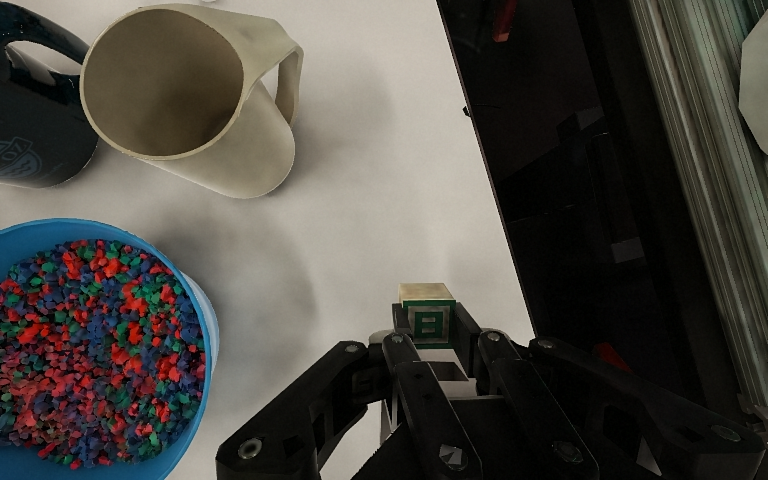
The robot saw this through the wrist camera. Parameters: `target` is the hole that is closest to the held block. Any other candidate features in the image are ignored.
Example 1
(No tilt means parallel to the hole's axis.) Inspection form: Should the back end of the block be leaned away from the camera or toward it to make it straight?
The back end should be leaned 15° away from the camera.
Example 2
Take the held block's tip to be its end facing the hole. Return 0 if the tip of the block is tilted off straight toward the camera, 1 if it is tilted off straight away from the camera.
1
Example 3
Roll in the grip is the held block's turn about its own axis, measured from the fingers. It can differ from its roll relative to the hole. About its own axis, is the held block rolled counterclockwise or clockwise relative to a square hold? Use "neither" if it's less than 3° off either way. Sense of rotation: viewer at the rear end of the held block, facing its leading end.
neither
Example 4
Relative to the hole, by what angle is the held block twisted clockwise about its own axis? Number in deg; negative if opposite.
-1
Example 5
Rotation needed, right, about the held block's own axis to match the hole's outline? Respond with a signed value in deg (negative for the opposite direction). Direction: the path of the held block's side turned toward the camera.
-1
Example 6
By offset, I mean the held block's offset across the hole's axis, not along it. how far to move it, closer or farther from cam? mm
closer, 4.6 mm
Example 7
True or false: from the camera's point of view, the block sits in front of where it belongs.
False
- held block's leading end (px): (423, 336)
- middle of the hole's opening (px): (435, 370)
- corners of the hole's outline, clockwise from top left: (406, 360), (454, 361), (469, 381), (412, 380)
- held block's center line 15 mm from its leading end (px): (424, 312)
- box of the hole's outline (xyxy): [406, 360, 469, 381]
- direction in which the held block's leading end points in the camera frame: [0.00, 0.98, 0.20]
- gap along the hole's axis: 17.2 mm
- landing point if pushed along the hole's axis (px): (423, 366)
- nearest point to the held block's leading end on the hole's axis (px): (436, 339)
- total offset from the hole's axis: 8.5 mm
